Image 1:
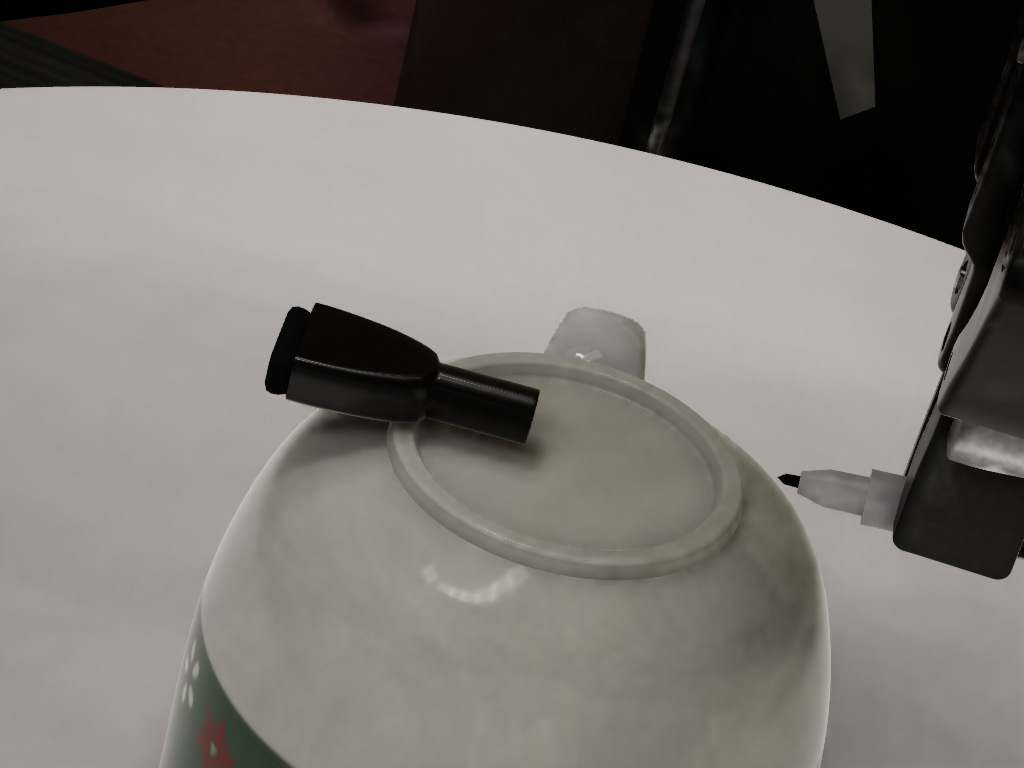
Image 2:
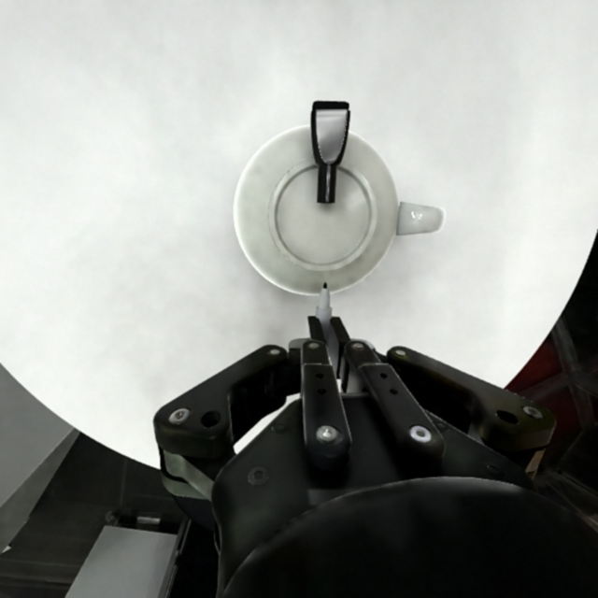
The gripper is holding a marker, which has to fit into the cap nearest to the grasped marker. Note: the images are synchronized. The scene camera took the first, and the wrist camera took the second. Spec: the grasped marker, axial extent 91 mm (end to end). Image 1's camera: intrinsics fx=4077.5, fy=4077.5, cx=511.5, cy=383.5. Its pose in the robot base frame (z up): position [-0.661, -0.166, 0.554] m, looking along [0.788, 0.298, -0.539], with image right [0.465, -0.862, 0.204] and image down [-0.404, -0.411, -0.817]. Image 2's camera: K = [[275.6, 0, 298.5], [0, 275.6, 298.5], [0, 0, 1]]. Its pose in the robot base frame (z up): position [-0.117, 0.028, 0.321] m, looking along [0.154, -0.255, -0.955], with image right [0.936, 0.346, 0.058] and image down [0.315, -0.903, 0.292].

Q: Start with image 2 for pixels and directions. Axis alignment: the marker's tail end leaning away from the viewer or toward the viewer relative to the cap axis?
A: Toward
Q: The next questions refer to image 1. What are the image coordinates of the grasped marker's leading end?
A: (776, 477)
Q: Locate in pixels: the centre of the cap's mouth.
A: (533, 417)
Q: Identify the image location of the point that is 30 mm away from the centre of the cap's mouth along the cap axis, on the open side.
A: (697, 462)
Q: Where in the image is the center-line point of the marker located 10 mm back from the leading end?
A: (832, 489)
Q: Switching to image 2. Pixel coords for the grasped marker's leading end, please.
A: (325, 281)
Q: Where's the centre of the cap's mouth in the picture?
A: (325, 203)
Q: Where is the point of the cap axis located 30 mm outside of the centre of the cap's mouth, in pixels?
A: (323, 257)
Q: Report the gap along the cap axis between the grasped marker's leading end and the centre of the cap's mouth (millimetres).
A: 44.2
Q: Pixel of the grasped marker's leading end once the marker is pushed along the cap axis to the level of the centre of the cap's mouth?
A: (329, 203)
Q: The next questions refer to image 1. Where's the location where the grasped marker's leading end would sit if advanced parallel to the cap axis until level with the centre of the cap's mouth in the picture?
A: (534, 411)
